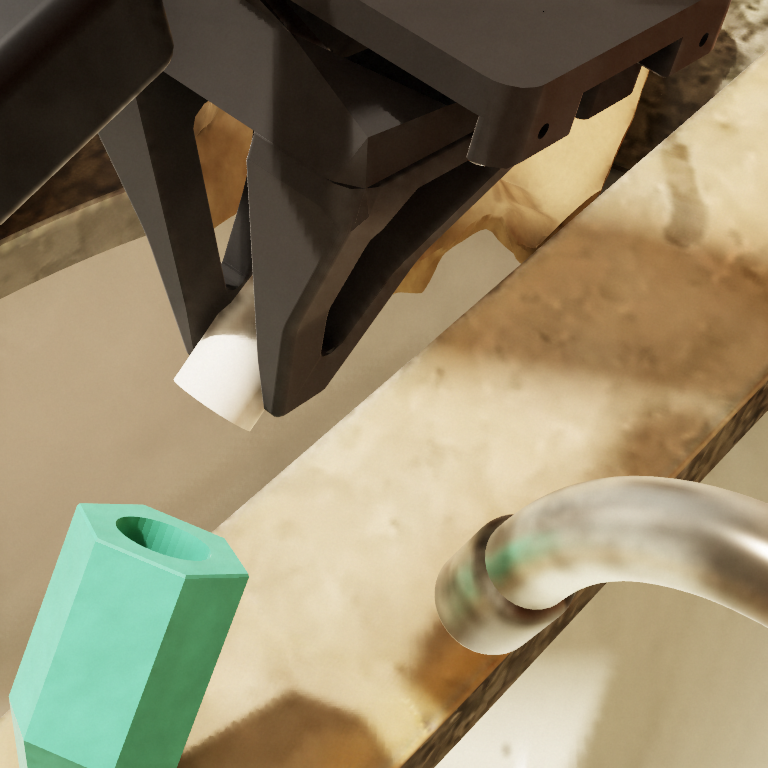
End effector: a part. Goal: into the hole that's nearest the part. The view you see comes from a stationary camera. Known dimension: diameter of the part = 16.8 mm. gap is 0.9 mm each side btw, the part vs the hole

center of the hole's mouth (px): (163, 538)
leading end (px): (212, 405)
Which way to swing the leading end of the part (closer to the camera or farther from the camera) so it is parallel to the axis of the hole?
farther
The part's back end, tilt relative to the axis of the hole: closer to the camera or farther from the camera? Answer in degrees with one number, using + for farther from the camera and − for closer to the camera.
8
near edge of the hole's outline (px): (158, 552)
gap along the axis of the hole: 27.0 mm
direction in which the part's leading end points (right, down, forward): [-0.56, 0.83, 0.03]
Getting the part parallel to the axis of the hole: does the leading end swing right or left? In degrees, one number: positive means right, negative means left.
14
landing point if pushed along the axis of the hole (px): (163, 538)
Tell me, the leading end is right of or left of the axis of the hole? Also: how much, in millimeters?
0.1 mm left
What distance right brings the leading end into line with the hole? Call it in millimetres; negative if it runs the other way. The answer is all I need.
0.1
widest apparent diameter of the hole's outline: 101 px
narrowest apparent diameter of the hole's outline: 30 px
